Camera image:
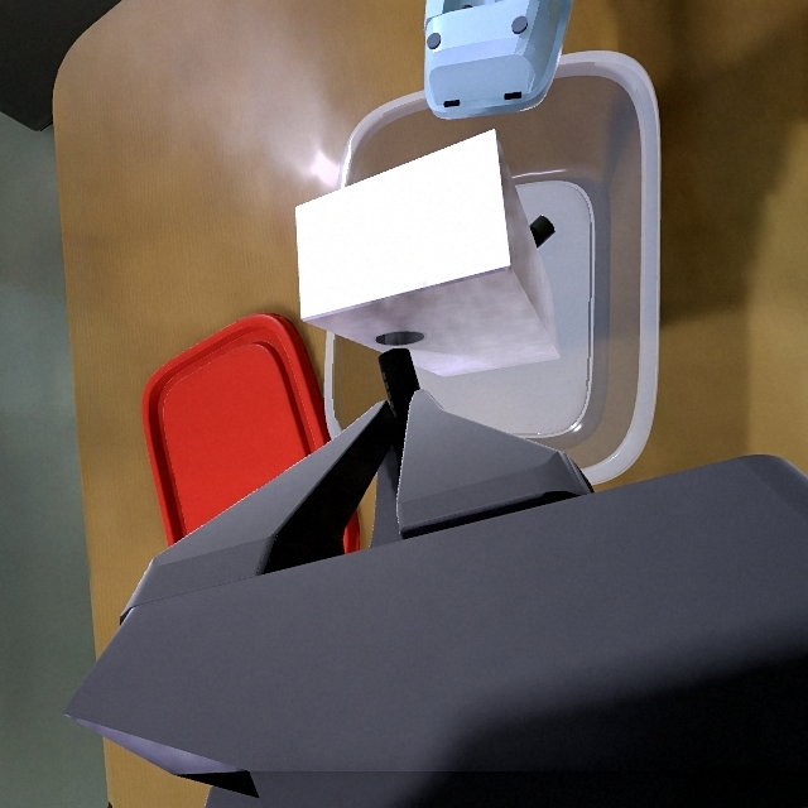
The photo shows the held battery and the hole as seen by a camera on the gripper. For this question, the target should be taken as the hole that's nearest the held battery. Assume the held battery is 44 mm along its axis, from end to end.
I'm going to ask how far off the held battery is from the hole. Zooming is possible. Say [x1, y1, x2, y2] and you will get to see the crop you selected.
[320, 300, 450, 430]
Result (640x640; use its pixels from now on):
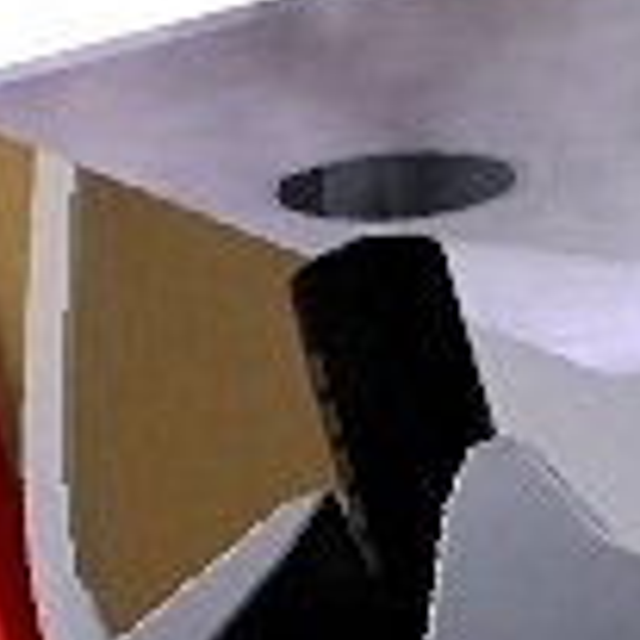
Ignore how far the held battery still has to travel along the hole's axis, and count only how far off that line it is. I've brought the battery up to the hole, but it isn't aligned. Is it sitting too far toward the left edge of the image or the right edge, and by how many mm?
The left edge, 3 mm
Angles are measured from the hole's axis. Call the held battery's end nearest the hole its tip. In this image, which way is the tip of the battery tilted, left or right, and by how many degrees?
Left, 11 degrees
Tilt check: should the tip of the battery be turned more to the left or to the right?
right
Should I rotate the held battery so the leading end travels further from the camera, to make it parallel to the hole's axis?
No
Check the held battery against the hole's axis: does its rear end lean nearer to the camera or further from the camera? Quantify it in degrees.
5° nearer
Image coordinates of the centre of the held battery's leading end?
(357, 245)
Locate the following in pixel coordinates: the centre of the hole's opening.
(394, 188)
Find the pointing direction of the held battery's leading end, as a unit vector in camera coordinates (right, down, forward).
[-0.26, -0.94, 0.21]
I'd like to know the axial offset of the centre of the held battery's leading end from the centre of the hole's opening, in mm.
3
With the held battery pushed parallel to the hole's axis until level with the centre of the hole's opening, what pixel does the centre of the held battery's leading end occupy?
(353, 195)
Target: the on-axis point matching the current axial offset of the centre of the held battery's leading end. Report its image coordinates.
(398, 239)
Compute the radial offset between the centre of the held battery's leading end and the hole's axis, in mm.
3
